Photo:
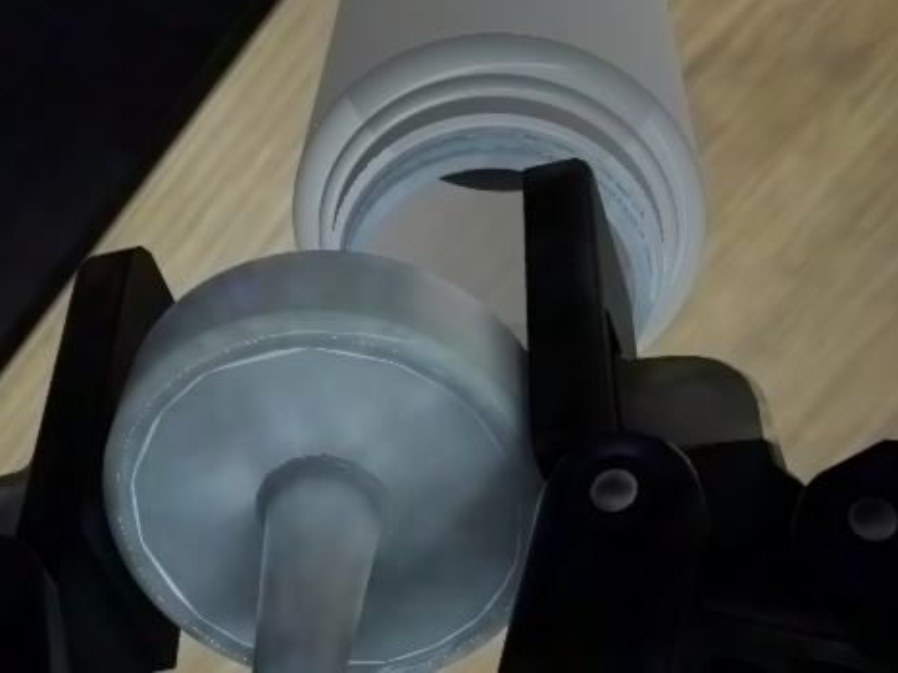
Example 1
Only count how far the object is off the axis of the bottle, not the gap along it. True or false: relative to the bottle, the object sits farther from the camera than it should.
False

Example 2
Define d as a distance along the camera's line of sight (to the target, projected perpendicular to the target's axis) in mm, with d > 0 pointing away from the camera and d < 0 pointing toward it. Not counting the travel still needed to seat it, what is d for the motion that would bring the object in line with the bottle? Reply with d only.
4.4

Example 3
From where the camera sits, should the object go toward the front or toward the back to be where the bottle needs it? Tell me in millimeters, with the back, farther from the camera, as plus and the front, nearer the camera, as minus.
+4.4 mm

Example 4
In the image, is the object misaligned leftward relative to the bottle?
Yes

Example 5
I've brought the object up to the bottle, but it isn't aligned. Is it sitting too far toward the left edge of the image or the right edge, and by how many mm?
The left edge, 14.4 mm
